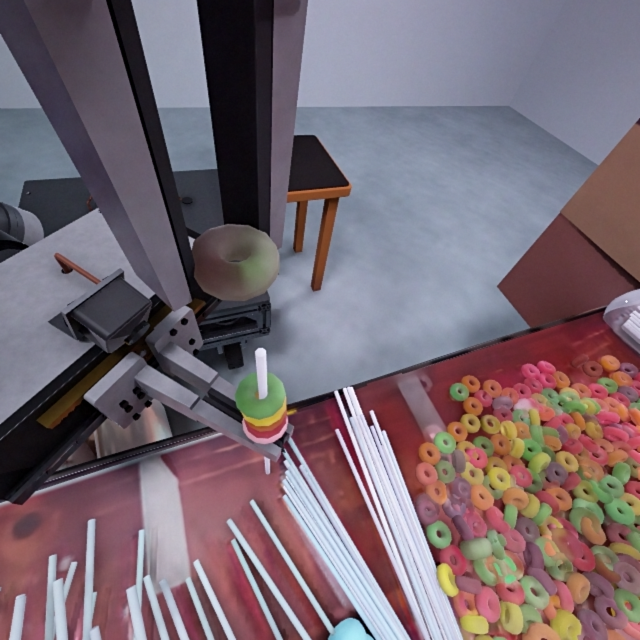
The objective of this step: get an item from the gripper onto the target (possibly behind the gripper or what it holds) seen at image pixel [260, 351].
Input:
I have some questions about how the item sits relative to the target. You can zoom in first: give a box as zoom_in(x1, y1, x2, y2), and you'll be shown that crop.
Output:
zoom_in(140, 220, 320, 400)
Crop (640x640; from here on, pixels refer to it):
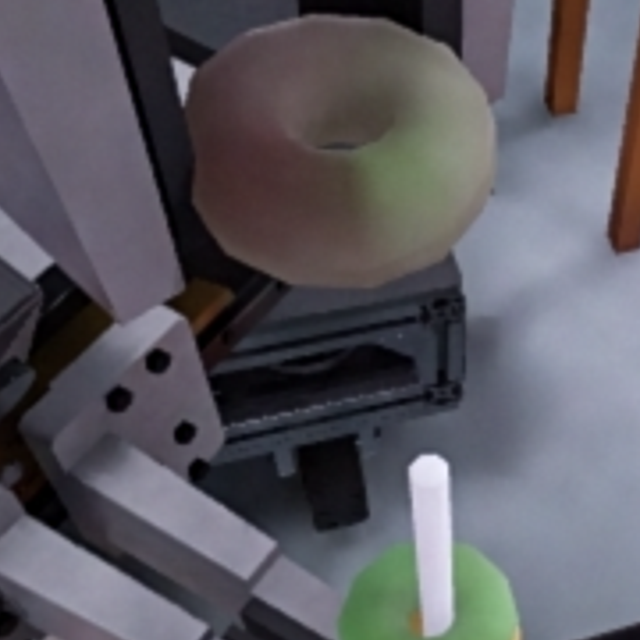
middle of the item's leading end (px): (345, 193)
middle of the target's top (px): (429, 469)
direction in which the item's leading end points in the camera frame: [-0.14, 0.59, 0.80]

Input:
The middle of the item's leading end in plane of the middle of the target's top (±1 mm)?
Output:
no
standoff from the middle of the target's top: 29 mm
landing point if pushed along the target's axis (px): (372, 442)

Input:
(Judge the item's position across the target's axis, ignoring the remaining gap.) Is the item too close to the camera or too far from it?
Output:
Too far

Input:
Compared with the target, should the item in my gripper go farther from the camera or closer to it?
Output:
It should go closer to the camera.

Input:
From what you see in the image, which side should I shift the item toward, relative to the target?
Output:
The right

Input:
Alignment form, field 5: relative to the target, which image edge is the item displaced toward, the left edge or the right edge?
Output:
Left edge
